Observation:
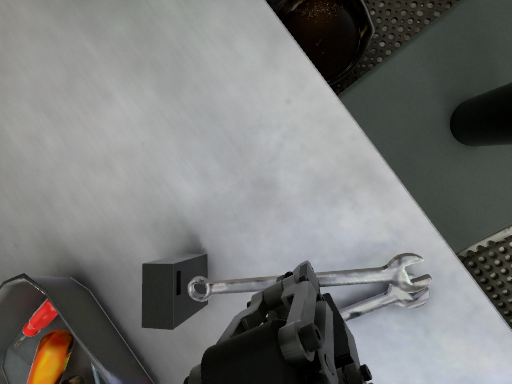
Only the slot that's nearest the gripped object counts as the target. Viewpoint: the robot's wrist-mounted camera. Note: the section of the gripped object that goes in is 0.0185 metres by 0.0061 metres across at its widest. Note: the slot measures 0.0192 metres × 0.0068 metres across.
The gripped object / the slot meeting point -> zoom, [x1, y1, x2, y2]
[130, 224, 290, 384]
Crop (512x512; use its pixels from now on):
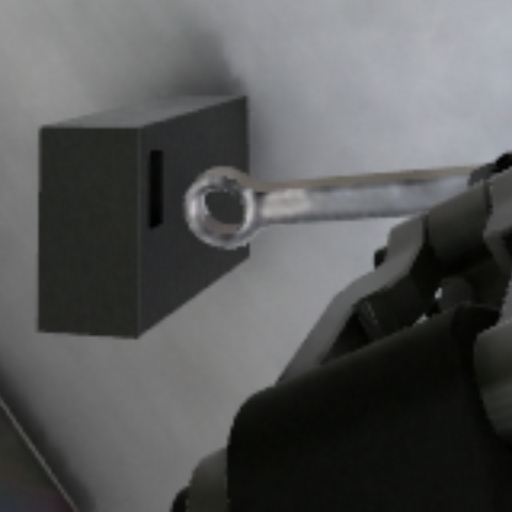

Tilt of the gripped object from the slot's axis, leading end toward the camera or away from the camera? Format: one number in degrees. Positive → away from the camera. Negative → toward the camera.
0

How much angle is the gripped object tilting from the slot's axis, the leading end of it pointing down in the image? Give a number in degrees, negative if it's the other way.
5

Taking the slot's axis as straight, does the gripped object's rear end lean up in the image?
Yes

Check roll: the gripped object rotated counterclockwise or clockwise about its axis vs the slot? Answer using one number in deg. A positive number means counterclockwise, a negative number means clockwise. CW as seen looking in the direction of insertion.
18

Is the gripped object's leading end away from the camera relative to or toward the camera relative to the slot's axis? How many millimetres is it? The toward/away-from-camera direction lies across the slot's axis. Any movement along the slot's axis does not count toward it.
9.5 mm toward

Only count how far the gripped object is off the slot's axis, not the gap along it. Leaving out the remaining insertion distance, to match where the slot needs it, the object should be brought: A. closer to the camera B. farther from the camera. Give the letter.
B

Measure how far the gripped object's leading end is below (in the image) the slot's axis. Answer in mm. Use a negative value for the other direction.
4.8

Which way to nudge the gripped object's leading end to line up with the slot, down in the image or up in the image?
Up

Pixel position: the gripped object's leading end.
(188, 210)

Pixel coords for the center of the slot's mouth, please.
(155, 188)

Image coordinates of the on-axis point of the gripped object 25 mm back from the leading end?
(287, 202)

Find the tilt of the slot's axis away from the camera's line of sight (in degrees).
61

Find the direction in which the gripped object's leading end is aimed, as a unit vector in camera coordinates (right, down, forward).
[-0.97, 0.14, 0.21]

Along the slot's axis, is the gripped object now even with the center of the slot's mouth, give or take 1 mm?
No

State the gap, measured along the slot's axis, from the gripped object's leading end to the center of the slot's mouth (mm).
14.5

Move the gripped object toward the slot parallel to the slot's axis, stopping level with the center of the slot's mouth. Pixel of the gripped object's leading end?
(133, 208)

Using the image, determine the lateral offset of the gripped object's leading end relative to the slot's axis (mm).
10.6
